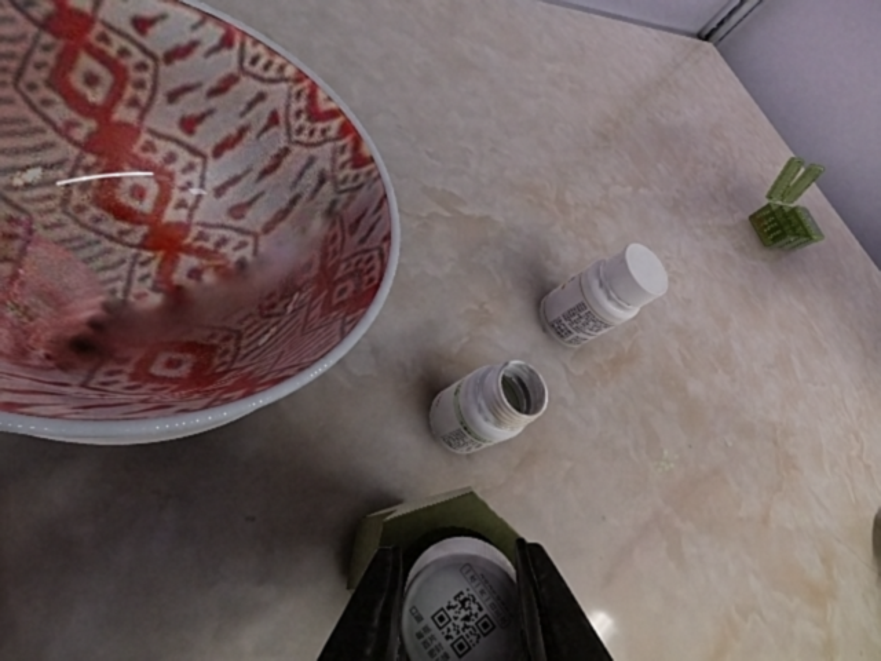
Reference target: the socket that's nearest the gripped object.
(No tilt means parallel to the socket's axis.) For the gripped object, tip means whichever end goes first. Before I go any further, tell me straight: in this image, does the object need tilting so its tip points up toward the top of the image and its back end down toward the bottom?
No
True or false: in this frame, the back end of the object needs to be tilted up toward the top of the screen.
True
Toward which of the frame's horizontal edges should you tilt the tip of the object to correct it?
Toward the bottom edge
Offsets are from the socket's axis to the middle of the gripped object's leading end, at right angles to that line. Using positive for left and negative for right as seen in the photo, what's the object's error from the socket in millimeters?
-2 mm
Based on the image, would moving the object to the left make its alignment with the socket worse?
No
